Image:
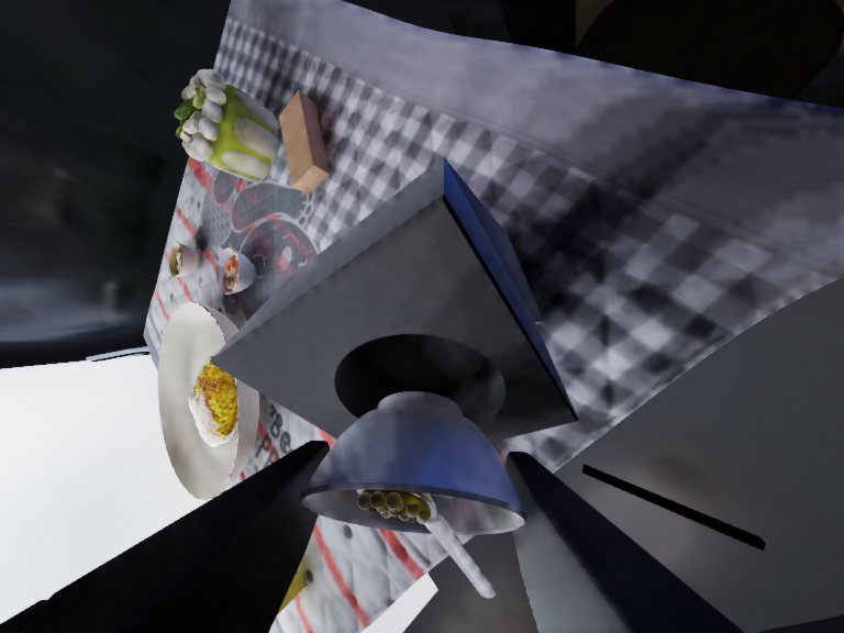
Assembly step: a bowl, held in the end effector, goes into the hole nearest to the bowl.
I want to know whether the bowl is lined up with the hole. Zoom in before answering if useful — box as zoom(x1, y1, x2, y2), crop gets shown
zoom(100, 183, 550, 633)
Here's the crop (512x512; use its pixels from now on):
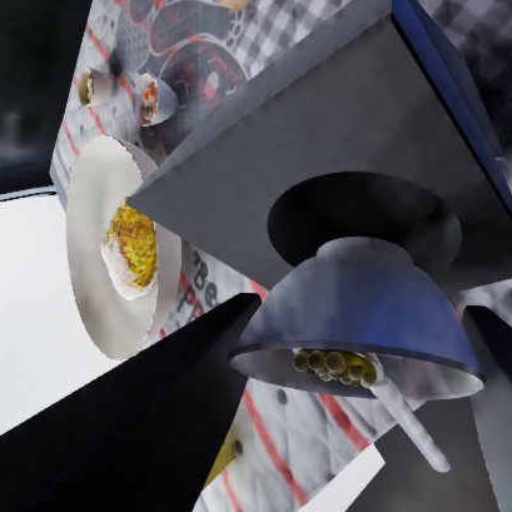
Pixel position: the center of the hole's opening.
(362, 242)
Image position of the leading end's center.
(364, 261)
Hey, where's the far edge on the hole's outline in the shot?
(359, 289)
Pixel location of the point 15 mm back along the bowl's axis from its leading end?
(357, 343)
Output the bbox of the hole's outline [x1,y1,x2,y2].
[267, 171, 461, 290]
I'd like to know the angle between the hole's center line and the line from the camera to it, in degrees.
55
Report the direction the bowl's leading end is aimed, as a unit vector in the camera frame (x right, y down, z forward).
[0.07, -0.69, 0.72]
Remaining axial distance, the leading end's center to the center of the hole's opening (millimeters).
3.0 mm
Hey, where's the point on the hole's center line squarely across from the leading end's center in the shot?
(361, 255)
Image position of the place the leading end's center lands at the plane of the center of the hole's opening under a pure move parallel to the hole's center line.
(365, 249)
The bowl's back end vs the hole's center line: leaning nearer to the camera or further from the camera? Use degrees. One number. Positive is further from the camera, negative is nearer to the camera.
6
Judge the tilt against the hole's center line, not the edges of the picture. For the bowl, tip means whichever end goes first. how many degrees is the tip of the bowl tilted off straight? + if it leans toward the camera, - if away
+6°
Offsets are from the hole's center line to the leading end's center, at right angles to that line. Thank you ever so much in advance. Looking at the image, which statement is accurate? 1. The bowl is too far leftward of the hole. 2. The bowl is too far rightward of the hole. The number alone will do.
2
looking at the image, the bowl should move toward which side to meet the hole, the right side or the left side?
the left side
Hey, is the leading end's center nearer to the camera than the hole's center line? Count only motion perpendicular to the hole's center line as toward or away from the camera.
No
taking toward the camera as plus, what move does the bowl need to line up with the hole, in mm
+2.4 mm
